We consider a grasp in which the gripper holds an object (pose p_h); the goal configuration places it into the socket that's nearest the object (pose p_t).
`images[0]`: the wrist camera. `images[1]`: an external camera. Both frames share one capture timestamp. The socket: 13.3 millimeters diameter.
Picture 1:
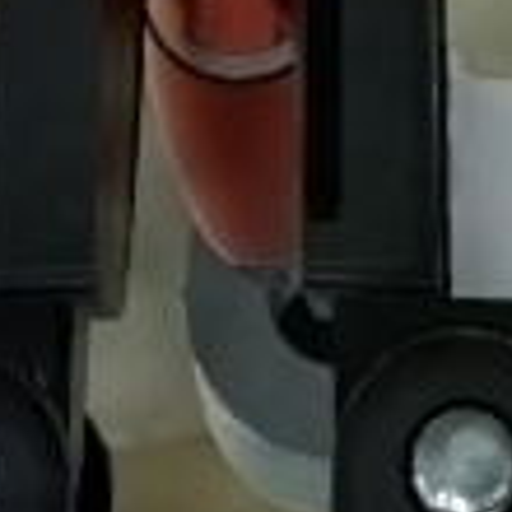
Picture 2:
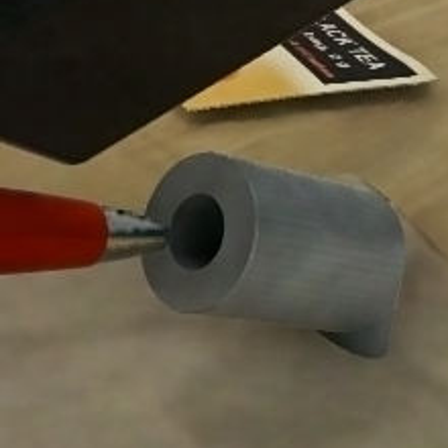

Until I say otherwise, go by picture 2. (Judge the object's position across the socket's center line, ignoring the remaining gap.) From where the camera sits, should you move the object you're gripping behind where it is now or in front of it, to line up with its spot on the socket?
Behind
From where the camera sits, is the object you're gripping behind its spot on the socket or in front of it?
In front
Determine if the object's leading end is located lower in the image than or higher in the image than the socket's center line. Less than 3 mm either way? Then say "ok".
ok
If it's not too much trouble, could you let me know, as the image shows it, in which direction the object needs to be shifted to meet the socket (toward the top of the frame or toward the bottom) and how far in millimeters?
Toward the top of the frame, 1.7 mm
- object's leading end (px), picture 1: (268, 264)
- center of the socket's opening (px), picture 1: (342, 286)
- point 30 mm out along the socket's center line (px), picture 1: (347, 202)
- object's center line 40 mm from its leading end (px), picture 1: (248, 66)
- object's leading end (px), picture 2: (163, 236)
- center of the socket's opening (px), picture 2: (196, 231)
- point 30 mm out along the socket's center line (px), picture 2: (55, 206)
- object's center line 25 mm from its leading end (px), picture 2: (32, 232)
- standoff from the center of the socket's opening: 12.5 mm
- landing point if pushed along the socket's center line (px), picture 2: (218, 246)
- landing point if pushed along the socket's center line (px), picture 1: (270, 295)
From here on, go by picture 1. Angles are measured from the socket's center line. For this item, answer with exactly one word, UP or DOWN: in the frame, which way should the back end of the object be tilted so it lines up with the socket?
DOWN
